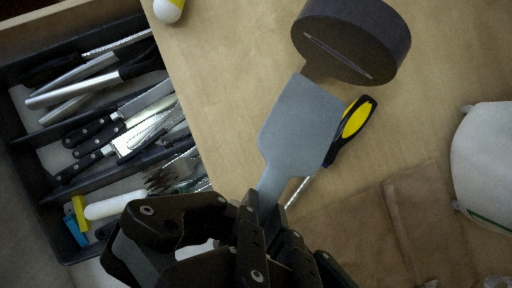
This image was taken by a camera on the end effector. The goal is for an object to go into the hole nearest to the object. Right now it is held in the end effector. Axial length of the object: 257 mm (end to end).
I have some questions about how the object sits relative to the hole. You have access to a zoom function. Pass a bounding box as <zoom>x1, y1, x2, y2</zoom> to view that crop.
<zoom>150, 0, 420, 270</zoom>
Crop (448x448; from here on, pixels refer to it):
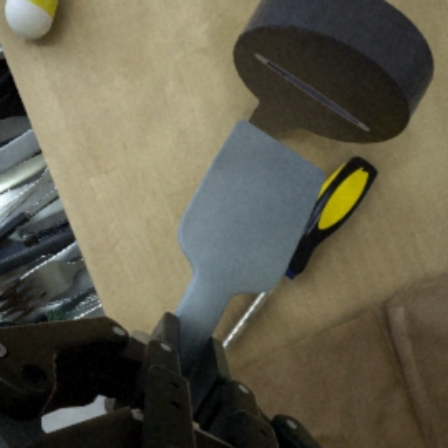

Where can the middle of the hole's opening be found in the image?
(313, 93)

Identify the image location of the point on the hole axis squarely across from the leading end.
(283, 145)

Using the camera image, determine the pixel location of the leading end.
(284, 145)

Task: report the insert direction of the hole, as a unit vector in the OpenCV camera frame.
[0.50, -0.87, 0.04]

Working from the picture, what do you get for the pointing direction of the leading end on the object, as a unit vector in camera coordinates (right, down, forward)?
[0.46, -0.86, 0.22]

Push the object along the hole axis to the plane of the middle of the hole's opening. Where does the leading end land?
(314, 93)

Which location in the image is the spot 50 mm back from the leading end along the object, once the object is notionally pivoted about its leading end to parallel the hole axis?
(236, 230)

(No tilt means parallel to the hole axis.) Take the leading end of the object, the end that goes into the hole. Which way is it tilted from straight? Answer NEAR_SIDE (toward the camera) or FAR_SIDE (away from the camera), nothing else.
FAR_SIDE

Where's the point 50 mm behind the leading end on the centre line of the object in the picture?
(242, 229)
